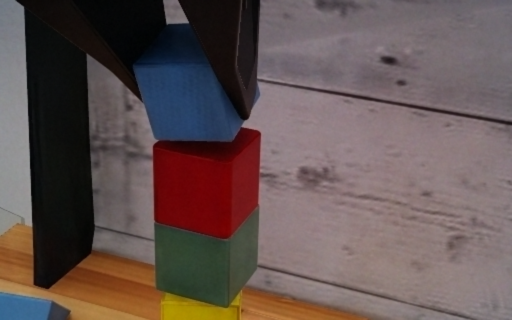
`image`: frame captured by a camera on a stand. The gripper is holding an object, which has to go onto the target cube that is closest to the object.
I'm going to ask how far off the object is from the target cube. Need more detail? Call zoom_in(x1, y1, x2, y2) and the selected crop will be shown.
zoom_in(100, 40, 300, 240)
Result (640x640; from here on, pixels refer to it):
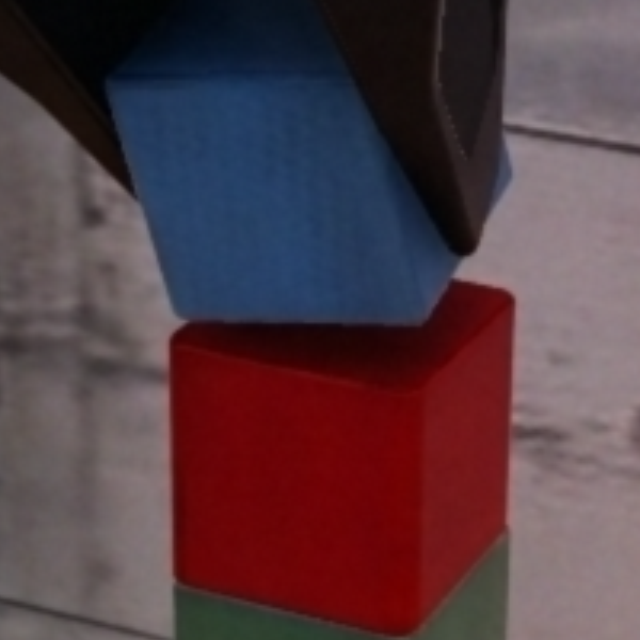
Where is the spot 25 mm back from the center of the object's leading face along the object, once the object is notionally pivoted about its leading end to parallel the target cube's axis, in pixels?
[350, 26]
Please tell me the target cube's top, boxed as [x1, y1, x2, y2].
[157, 241, 525, 395]
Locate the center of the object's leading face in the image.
[348, 250]
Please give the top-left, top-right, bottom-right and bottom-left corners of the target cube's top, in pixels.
[157, 340], [282, 241], [525, 289], [416, 395]
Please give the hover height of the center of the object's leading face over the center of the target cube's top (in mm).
7 mm
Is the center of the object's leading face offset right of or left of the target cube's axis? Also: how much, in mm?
0 mm
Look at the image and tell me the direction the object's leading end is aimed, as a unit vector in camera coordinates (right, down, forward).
[0.19, 0.82, 0.54]
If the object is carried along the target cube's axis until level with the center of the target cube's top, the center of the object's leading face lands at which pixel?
[347, 314]
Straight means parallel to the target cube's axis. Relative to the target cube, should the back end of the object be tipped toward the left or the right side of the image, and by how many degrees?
Toward the right side, 13 degrees
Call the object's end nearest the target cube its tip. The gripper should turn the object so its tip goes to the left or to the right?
So the tip goes to the left.
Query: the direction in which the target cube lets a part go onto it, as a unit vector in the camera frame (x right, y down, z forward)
[-0.03, 0.90, 0.44]
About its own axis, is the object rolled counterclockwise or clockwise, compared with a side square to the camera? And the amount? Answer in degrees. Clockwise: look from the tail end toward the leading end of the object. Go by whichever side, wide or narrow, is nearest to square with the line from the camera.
Clockwise, 29 degrees
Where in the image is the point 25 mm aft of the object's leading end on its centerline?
[293, 42]
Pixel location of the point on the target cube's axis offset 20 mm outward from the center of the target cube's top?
[347, 139]
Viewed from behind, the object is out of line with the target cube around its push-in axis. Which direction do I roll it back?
Clockwise
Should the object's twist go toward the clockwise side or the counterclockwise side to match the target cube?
clockwise
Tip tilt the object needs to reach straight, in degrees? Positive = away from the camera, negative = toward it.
-7°
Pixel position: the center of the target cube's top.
[345, 314]
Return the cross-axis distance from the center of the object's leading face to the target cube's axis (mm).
0 mm
